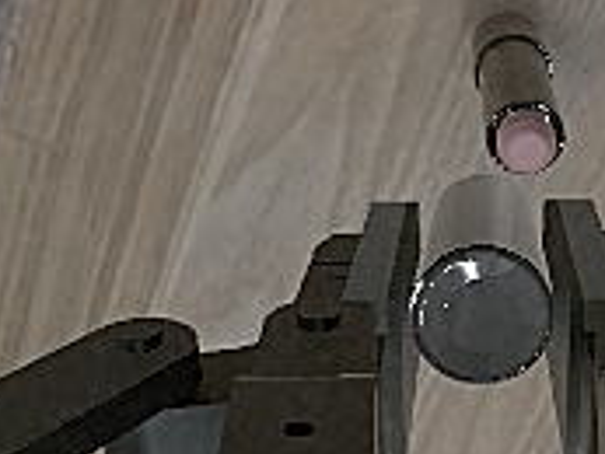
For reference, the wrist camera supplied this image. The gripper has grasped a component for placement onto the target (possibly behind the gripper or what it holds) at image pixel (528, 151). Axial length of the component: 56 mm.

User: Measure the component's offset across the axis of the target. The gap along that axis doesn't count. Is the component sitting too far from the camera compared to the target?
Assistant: Yes
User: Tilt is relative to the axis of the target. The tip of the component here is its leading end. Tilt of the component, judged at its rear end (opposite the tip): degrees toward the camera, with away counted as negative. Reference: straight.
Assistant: 15.2°
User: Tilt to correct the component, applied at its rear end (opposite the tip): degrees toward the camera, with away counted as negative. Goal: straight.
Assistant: -15.2°
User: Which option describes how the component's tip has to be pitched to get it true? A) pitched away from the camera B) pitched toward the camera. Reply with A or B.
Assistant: B
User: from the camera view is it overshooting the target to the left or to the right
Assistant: to the left
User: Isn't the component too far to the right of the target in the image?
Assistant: No
